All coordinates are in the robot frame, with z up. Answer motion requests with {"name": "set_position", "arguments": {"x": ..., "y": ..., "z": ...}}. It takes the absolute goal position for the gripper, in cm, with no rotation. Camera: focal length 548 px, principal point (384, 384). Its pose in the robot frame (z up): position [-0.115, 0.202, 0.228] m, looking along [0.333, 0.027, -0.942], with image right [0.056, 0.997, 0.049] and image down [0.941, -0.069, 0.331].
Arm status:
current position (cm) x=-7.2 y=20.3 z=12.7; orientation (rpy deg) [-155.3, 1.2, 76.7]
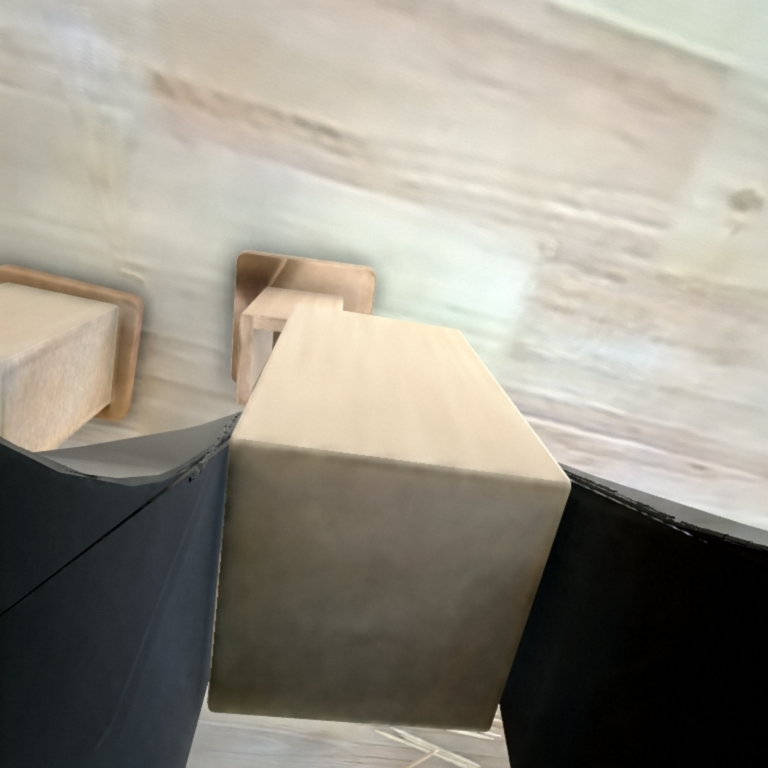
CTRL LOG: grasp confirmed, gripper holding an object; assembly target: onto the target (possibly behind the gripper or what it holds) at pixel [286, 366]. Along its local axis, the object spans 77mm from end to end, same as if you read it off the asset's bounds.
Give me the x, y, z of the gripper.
x=-7.2 y=20.3 z=12.7
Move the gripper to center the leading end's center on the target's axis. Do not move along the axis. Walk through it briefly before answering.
Now at x=-7.2 y=20.3 z=12.7
Move by x=0.1 y=-2.5 z=0.0
x: -7.2 + 0.1 = -7.1
y: 20.3 - 2.5 = 17.8
z: 12.7 + 0.0 = 12.7
=> {"name": "set_position", "arguments": {"x": -7.1, "y": 17.8, "z": 12.7}}
